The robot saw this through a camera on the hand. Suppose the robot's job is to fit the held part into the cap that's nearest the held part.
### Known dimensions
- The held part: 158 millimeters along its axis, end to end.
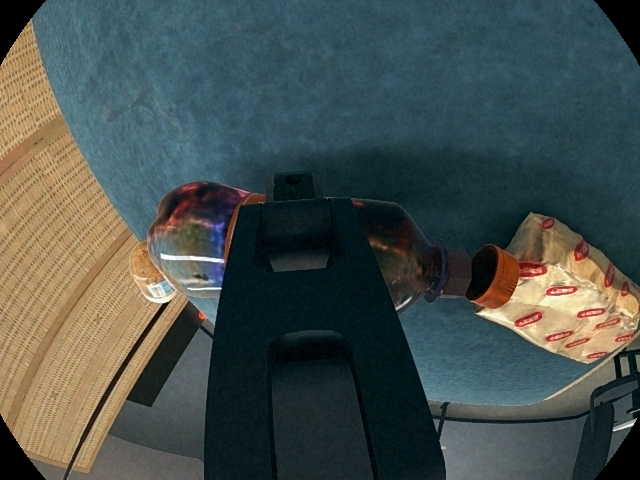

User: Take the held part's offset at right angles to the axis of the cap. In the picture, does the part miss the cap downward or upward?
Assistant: It misses downward in the picture.
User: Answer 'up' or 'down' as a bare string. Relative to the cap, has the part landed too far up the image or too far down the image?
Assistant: down
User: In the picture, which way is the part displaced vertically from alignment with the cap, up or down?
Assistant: Down
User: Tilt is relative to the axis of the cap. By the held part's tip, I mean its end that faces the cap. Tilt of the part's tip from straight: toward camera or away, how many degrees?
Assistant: Away, 3°
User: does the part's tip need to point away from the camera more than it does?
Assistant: no
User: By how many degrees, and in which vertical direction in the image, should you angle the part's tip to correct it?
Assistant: 15° down
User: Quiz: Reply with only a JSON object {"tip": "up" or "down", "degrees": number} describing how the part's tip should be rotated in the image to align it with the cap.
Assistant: {"tip": "down", "degrees": 15}
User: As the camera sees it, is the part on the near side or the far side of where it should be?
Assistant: the far side
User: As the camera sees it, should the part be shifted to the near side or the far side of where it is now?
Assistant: the near side
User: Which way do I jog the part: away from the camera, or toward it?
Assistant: toward
